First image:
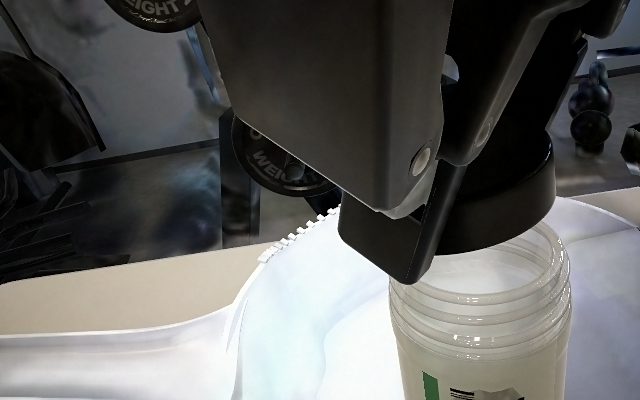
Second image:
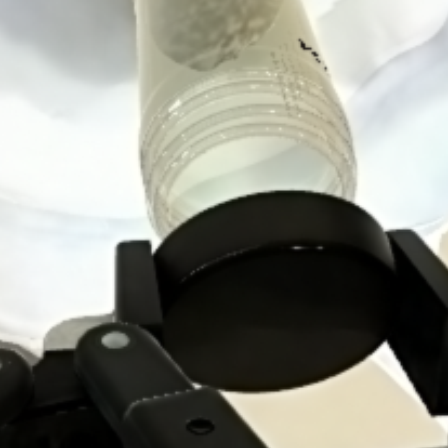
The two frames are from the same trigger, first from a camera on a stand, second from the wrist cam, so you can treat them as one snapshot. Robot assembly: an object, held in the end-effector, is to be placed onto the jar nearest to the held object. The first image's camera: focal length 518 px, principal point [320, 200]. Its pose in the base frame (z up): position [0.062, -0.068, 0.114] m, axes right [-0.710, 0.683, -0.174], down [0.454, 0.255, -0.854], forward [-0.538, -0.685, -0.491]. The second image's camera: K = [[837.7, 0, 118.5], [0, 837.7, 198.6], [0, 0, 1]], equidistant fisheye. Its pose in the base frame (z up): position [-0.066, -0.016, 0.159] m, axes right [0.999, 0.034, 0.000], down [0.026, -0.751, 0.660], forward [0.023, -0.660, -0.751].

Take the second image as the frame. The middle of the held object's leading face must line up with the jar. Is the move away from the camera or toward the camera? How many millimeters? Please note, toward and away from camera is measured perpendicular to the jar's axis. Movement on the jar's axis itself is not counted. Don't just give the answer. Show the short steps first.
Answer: The second image: leading end at [269, 276], jar at [256, 209]
The first image: leading end at [447, 197], jar at [473, 244]
Let g be the gap along the axis, d the offset away from the second image's camera, and s the offset to the right in the second image
s ≈ 0.2 mm
In the second image it looks 13.6 mm out along the axis: 0.68 g + 0.73 d = 13.6
In the first image it looks -5.9 mm across the axis (right is positive): -0.96 d - 0.29 s = -5.9
Solving: g = 13.5 mm, d = 6.1 mm
Final answer: toward, 6.1 mm
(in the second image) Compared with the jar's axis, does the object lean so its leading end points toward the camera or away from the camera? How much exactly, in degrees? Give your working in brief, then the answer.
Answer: If it were straight, the object would be seen about 47° from end-on
It's seen about 53° from end-on
Its back end leans 53 - 47 = 6° away from the camera, so its leading end points toward the camera
Final answer: toward, 6°
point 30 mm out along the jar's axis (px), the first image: [470, 138]
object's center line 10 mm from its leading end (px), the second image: [276, 316]
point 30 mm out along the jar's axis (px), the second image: [275, 320]
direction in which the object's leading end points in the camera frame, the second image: [-0.02, -0.72, 0.69]
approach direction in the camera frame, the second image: [0.00, -0.66, 0.75]
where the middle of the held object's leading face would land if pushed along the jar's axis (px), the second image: [261, 230]
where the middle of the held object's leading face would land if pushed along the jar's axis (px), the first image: [450, 240]
